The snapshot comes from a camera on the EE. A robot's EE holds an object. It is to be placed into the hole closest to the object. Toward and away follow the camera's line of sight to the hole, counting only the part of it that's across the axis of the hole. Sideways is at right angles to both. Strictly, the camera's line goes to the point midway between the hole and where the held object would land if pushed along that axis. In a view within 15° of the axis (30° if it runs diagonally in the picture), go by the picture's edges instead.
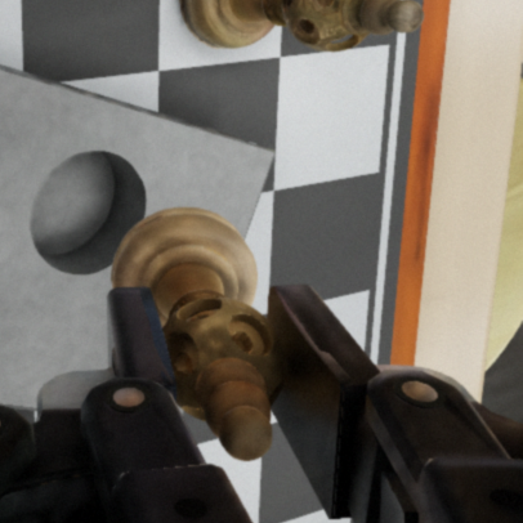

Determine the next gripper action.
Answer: Swing the object's rear end 14.5° toward the top of the picture and 20.2° to the far side, pivoting on its leading end. Then push it straight in.
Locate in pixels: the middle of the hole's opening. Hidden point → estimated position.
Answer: (89, 213)
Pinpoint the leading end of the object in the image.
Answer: (179, 269)
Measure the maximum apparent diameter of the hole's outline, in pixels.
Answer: 129
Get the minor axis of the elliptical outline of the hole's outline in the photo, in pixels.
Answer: 109
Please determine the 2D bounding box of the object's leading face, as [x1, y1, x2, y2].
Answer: [110, 204, 249, 332]
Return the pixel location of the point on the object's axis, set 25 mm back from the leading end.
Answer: (197, 321)
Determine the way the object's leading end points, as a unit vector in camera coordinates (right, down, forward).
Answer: [0.02, -0.32, 0.95]
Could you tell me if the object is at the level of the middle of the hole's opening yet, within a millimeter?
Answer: no
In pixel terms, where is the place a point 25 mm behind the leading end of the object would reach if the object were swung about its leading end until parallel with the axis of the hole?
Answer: (253, 313)
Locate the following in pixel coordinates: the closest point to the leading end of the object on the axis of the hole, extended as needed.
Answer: (180, 267)
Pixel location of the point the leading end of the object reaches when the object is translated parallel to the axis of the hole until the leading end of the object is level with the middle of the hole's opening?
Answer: (89, 215)
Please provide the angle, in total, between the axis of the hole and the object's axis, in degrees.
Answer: 24.6
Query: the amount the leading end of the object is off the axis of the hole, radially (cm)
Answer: 0.05
